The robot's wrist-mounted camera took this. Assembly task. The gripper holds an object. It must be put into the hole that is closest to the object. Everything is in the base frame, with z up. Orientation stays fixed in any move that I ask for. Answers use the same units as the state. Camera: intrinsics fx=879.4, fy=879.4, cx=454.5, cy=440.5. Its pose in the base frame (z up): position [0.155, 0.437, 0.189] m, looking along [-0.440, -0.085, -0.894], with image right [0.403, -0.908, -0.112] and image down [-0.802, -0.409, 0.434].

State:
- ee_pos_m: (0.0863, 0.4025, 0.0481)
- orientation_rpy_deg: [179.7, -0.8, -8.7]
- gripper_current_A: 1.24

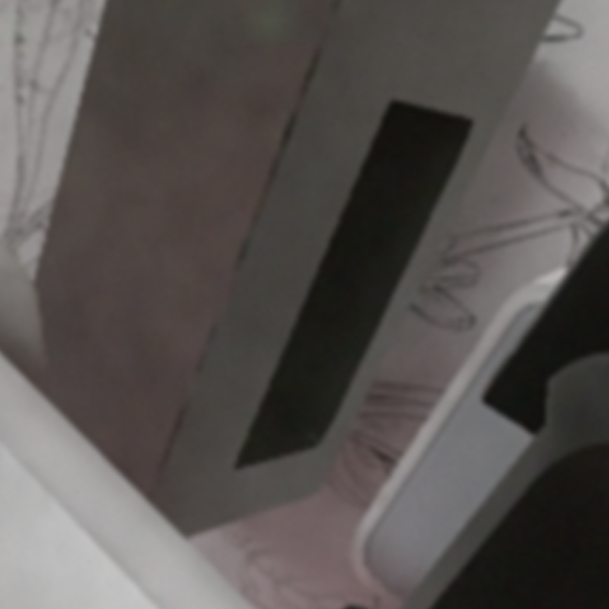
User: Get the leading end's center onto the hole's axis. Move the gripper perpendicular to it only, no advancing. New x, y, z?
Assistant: (0.0981, 0.4092, 0.0613)
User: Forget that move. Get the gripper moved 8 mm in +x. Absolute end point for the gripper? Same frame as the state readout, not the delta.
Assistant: (0.0943, 0.4025, 0.0481)
